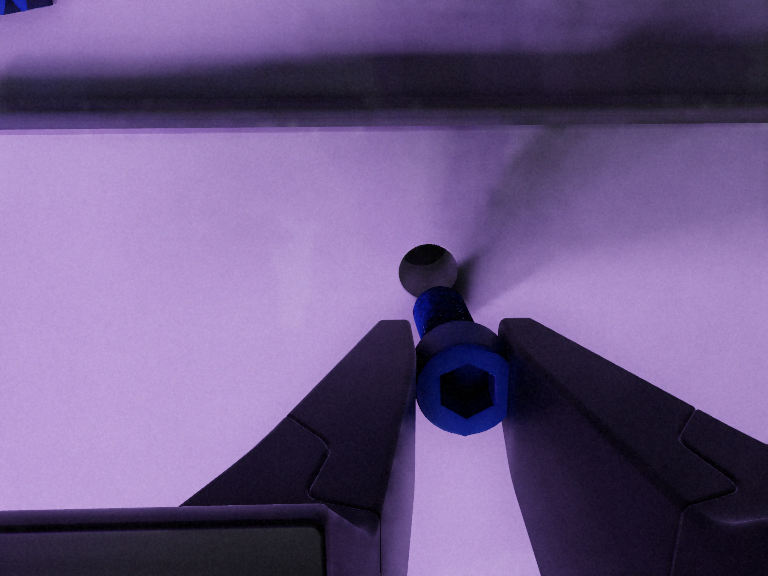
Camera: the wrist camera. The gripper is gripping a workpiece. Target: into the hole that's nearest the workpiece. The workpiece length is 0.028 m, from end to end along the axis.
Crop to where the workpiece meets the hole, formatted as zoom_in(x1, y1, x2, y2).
zoom_in(320, 210, 540, 430)
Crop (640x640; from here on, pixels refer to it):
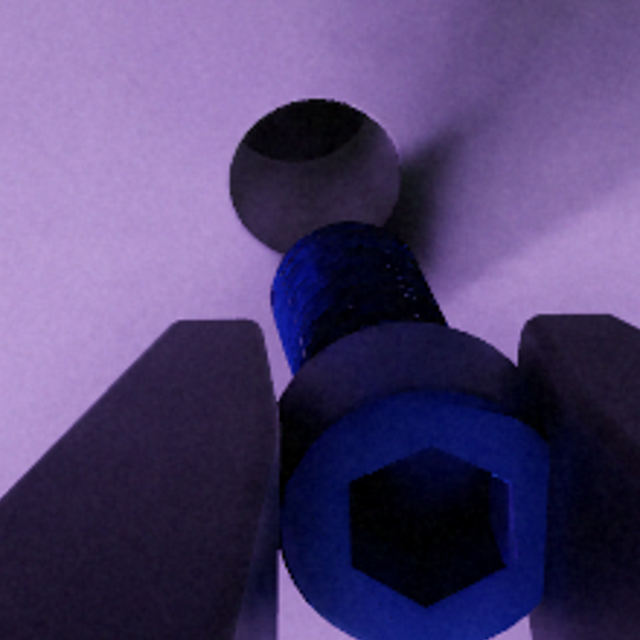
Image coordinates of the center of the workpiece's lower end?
(346, 290)
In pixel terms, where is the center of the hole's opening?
(315, 180)
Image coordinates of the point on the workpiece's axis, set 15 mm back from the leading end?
(372, 402)
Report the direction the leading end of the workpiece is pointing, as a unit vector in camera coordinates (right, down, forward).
[-0.02, -0.33, 0.94]
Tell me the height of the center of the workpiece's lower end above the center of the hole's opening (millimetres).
1
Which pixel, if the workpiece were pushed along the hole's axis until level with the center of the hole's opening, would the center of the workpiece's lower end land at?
(344, 280)
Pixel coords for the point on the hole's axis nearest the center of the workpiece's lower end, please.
(316, 188)
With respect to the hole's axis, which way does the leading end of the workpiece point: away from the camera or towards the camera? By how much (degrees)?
4° away
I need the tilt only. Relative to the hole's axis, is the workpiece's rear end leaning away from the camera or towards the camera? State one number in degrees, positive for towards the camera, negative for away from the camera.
+4
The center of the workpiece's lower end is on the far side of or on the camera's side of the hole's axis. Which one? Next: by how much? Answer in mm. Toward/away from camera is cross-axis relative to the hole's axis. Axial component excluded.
6 mm to the far side
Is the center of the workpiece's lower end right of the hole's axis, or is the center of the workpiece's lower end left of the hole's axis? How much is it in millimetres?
0 mm
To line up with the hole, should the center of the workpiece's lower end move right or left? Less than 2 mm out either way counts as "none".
none
